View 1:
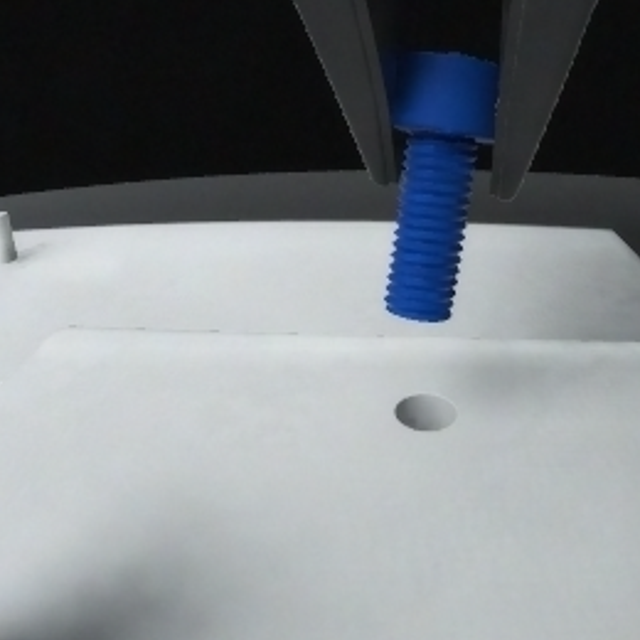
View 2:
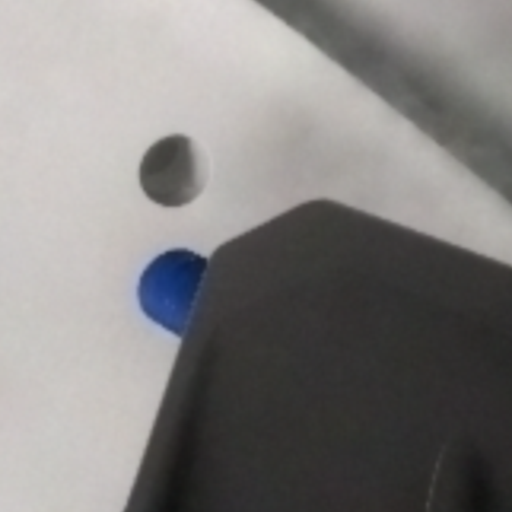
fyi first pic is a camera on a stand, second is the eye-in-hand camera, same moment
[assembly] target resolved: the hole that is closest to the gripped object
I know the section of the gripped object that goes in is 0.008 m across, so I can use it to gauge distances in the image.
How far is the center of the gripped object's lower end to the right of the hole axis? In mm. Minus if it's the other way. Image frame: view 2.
-7
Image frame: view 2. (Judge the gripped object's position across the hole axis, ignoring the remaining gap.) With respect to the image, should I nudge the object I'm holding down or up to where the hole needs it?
up
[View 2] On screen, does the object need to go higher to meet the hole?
Yes
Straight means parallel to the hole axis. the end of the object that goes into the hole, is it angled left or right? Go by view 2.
left
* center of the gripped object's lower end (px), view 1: [417, 311]
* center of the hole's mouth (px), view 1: [426, 411]
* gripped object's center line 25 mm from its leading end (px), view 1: [448, 92]
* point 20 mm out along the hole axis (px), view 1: [433, 285]
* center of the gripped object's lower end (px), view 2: [171, 285]
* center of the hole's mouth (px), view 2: [176, 171]
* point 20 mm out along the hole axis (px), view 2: [232, 225]
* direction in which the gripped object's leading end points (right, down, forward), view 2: [-0.55, -0.24, 0.80]
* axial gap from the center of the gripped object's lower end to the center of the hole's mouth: 20 mm
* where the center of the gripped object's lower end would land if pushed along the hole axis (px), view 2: [123, 220]
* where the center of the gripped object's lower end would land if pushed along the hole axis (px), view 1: [410, 447]
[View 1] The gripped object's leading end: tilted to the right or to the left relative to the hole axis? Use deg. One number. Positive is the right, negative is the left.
-7
